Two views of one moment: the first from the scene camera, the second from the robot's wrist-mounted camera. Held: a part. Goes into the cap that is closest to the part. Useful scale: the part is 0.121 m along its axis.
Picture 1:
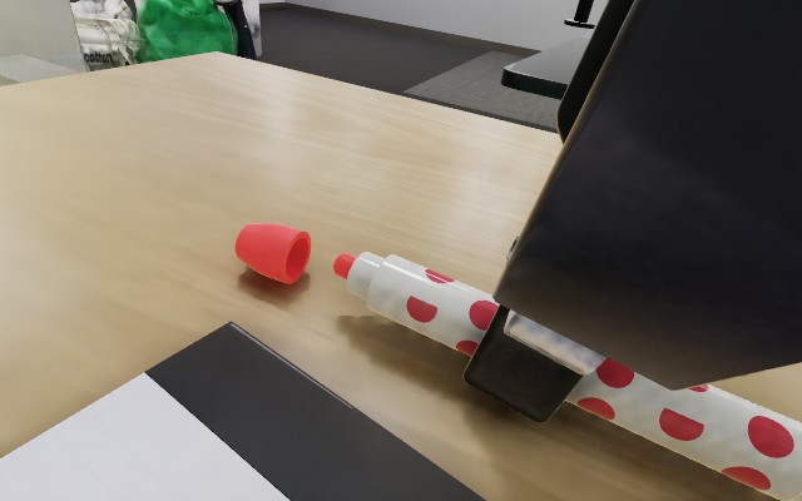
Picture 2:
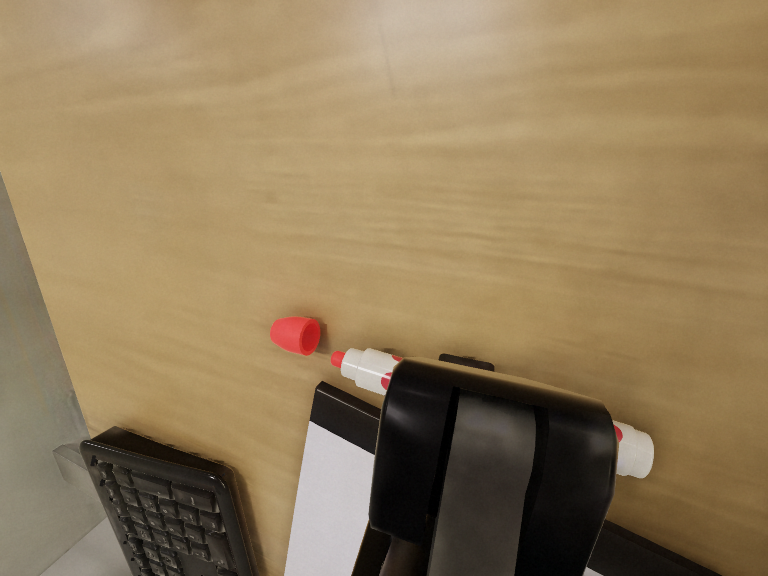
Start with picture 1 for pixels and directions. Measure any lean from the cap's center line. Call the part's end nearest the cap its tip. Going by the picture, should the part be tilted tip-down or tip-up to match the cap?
tip-down
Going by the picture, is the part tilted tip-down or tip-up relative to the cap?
tip-up
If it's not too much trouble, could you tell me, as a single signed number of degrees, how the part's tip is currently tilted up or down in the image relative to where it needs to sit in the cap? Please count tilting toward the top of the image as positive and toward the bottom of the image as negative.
+6°
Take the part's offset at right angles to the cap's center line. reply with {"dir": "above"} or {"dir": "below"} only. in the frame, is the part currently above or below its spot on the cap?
{"dir": "above"}
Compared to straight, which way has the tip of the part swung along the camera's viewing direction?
Away from the camera
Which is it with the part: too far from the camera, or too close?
Too close to the camera, 7.0 mm.
